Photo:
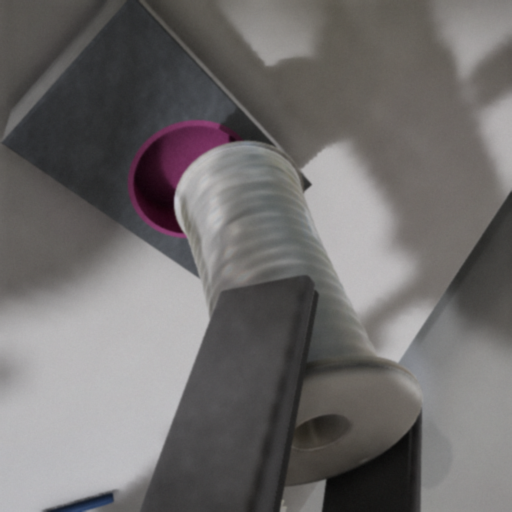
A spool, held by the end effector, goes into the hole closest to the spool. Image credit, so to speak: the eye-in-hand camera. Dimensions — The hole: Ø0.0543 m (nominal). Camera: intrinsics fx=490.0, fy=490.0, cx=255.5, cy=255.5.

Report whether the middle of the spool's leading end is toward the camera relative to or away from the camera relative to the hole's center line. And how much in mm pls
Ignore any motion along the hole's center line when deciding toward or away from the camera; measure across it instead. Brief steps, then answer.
Leading end at [240, 200], hole at [194, 183]
Gap along the axis ≈ 31.4 mm
Pushed straight in, it lands at [222, 166]
Its miss has a component of 3.6 px toward the camera
Scale that way ≈ 1.96 px/mm
Offset = 3.6 / 1.96 = 1.8 mm
Answer: Toward, 1.8 mm
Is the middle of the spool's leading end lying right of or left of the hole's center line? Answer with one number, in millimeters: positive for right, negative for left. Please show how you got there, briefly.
Leading end at [240, 200], hole at [194, 183]
Gap along the axis ≈ 31.4 mm
Pushed straight in, it lands at [222, 166]
Its miss has a component of 32.2 px right
Scale that way ≈ 2.2 px/mm
Offset = 32.2 / 2.2 = 14.6 mm
Answer: +14.6
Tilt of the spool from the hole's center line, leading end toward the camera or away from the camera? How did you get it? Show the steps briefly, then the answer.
If it were straight, the spool would be seen about 33° from end-on
It's seen about 35° from end-on
Its rear end leans 35 - 33 = 2° away from the camera, so its leading end points toward the camera
Answer: Toward
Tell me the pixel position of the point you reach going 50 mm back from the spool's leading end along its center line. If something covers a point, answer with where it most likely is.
[268, 284]
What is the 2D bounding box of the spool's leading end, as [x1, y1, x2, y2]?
[174, 140, 303, 251]
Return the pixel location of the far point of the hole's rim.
[216, 227]
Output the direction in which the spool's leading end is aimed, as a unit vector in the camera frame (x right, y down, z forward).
[-0.21, -0.63, 0.74]
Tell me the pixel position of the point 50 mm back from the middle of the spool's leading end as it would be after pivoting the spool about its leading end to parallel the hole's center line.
[279, 275]
